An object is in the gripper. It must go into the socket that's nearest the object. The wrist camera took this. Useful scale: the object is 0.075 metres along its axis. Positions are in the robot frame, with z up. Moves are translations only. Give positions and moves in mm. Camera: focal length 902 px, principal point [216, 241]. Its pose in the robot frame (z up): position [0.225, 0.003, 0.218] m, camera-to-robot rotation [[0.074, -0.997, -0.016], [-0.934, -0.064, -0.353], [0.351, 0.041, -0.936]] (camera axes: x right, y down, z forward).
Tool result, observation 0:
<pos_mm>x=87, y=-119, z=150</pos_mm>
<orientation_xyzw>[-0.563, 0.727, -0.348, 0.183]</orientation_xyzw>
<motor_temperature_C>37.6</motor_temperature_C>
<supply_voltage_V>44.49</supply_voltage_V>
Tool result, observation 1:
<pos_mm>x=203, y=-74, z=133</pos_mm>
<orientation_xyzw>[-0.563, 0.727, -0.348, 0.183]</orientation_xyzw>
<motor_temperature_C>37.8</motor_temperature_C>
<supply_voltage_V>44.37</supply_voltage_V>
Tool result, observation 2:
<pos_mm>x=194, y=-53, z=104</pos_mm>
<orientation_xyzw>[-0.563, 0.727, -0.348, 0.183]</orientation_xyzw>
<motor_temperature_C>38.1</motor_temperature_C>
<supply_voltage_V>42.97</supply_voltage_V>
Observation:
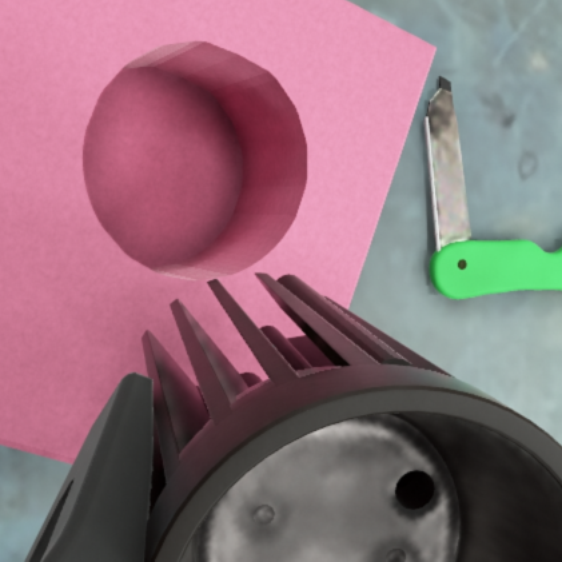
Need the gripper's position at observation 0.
x=87, y=-119, z=150
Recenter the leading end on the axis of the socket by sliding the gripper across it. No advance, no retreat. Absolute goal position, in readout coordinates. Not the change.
x=235, y=-48, z=104
